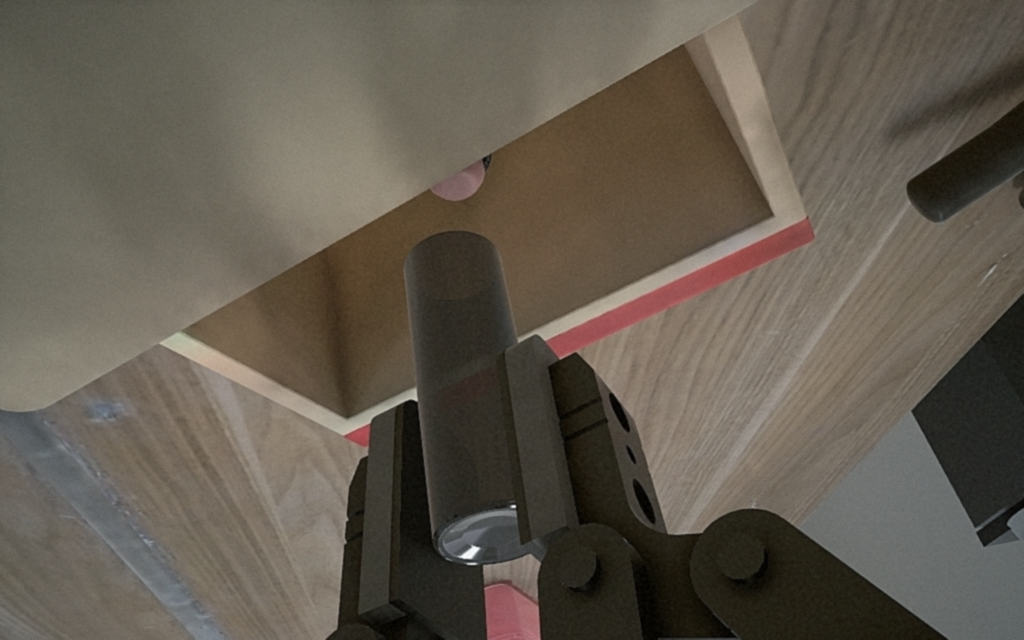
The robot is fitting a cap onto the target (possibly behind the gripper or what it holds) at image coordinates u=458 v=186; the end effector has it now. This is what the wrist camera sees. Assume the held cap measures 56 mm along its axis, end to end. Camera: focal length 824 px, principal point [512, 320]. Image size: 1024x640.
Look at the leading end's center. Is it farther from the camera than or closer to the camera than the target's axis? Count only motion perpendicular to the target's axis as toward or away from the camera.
Farther

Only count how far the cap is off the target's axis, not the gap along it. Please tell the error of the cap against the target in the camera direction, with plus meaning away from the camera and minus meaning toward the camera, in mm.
+7 mm

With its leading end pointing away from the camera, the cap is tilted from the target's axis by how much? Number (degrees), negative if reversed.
+7

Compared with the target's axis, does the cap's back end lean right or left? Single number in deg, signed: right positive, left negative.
-2

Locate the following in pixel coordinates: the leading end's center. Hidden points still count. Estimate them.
[452, 267]

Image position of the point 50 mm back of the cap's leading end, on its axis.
[489, 499]

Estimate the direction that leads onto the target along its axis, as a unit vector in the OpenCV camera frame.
[-0.20, -0.80, 0.56]

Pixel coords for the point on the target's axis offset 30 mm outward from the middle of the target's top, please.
[486, 311]

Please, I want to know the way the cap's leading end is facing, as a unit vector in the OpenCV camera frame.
[-0.16, -0.74, 0.66]

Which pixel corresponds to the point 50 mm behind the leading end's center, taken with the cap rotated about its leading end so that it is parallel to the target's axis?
[504, 513]

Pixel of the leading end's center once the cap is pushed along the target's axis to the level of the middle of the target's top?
[441, 214]
